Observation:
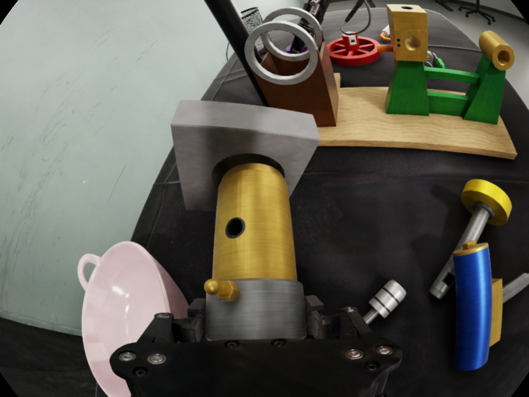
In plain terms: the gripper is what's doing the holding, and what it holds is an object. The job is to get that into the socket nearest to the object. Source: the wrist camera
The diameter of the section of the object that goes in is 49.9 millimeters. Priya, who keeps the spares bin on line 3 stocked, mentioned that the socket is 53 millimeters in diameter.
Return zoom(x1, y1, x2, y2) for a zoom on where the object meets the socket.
zoom(70, 77, 390, 397)
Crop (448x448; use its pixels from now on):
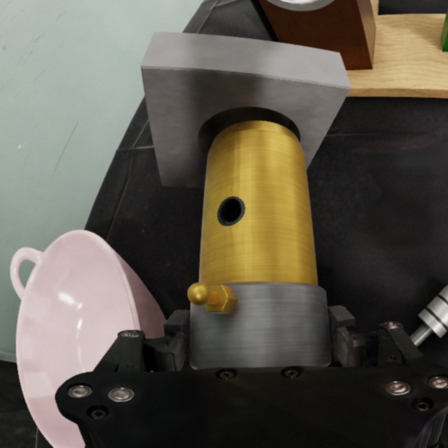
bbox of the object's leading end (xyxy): [211, 119, 300, 172]
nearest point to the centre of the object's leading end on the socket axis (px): [249, 143]
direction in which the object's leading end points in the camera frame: [-0.04, -0.84, 0.54]
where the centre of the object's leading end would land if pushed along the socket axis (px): [256, 147]
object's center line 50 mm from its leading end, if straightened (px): [258, 240]
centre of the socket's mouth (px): [249, 142]
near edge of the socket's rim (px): [248, 106]
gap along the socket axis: 1 mm
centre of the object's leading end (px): [256, 149]
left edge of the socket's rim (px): [198, 143]

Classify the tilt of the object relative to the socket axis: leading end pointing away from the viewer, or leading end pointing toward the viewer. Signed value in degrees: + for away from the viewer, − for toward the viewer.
1

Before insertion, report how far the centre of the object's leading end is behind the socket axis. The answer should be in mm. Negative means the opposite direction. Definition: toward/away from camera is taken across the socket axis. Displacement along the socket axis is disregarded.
5

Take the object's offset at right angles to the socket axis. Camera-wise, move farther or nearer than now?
Nearer
